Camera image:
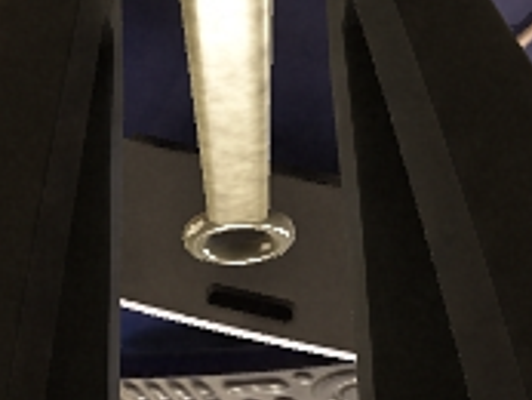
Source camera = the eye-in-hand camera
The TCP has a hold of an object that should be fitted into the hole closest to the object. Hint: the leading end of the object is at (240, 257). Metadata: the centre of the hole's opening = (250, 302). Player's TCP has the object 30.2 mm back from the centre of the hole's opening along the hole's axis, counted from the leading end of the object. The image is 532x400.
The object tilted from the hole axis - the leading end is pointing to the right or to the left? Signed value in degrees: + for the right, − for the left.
1
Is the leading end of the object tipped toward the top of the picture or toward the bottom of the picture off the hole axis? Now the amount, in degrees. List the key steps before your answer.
Leading end at (240, 257)
50 mm back along its center line: (231, 96)
If it were straight, that would be at (239, 191)
The difference has a component of 98.9 px toward the top of the picture
At about 7.93 px/mm, that's 98.9 / 7.93 = 12.5 mm
Its tail end leans asin(12.5 / 50) = 14° that way, so its leading end points toward the bottom of the picture
So: Down, 14°
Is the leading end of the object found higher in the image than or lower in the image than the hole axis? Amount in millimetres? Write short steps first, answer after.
Leading end at (240, 257), hole at (250, 302)
Gap along the axis ≈ 30.2 mm
Pushed straight in, it lands at (240, 279)
Its miss has a component of 22.9 px toward the top of the picture
Scale that way ≈ 4.74 px/mm
Offset = 22.9 / 4.74 = 4.8 mm
So: Higher, 4.8 mm
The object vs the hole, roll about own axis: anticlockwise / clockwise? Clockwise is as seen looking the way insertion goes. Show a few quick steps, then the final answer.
Across its leading end, its midline runs from (211, 259) to (269, 255)
Matched to the hole, that would run from (212, 251) to (268, 263)
So it's rolled about 17° anticlockwise
So: Anticlockwise
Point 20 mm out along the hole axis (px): (251, 291)
